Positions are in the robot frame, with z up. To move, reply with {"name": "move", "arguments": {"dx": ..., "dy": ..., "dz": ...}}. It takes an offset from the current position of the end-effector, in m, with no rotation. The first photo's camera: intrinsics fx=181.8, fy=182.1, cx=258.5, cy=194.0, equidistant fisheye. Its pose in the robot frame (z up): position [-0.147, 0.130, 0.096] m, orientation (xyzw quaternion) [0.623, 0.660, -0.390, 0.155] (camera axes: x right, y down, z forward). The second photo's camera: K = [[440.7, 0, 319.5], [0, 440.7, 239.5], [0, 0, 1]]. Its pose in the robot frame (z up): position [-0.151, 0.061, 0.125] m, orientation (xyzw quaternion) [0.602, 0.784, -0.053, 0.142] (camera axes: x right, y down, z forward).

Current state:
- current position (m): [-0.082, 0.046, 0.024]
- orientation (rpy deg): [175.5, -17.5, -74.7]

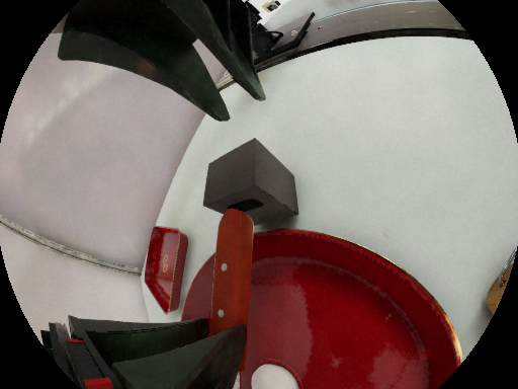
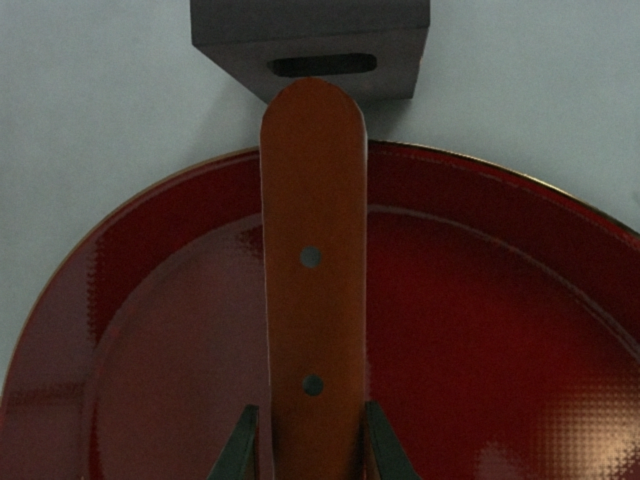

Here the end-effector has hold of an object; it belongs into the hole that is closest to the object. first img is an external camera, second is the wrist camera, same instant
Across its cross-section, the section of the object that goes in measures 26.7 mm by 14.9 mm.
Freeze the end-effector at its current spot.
{"name": "move", "arguments": {"dx": 0.000, "dy": 0.000, "dz": 0.000}}

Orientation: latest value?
[175.5, -17.5, -74.7]
